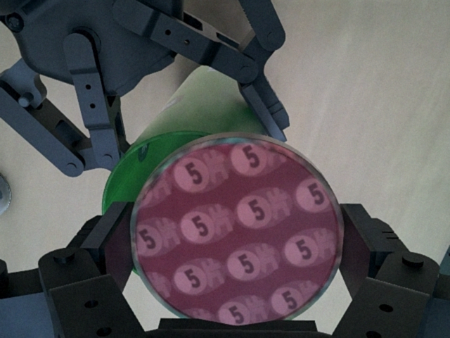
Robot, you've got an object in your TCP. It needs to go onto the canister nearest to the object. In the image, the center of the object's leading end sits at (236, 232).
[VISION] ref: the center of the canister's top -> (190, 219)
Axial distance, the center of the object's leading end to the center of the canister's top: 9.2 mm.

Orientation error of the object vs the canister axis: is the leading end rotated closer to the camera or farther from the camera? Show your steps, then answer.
Leading end at (236, 232)
10 mm back along its center line: (236, 245)
If it were straight, that would be at (235, 247)
The difference has a component of 1.7 px closer to the camera
At about 2.69 px/mm, that's 1.7 / 2.69 = 0.6 mm
Its rear end leans asin(0.6 / 10) = 3° that way, so its leading end points farther from the camera
Answer: farther
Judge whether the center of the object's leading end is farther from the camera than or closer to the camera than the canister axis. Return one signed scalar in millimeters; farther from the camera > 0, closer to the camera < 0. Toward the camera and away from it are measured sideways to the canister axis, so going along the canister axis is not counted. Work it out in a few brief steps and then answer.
Leading end at (236, 232), canister at (190, 219)
Gap along the axis ≈ 9.2 mm
Pushed straight on, it lands at (236, 219)
Its miss has a component of 5.0 px closer to the camera
Scale that way ≈ 2.44 px/mm
Offset = 5.0 / 2.44 = 2.0 mm
Answer: -2.0
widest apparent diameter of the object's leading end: 205 px
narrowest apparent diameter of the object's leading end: 187 px
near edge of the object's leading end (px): (250, 132)
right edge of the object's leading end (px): (337, 244)
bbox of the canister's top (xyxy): [100, 131, 281, 294]
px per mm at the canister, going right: 2.7
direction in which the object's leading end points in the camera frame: [0.03, -0.30, 0.95]
